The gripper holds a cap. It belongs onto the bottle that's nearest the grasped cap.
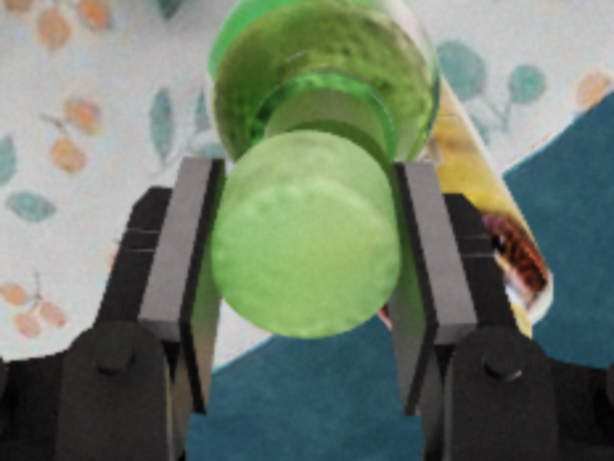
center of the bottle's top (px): x=324, y=181
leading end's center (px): x=307, y=209
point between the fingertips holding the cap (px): x=305, y=226
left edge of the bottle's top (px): x=256, y=181
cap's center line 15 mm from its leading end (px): x=305, y=257
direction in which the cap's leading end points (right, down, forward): [0.00, -0.33, 0.95]
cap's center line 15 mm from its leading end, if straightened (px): x=306, y=258
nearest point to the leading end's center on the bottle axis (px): x=325, y=221
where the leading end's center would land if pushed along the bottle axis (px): x=308, y=170
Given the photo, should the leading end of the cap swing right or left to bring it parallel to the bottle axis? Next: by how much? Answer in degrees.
left, 1°
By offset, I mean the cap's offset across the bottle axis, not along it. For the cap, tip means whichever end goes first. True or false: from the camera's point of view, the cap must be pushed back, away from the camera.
True
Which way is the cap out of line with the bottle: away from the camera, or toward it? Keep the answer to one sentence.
It is out of line toward the camera.
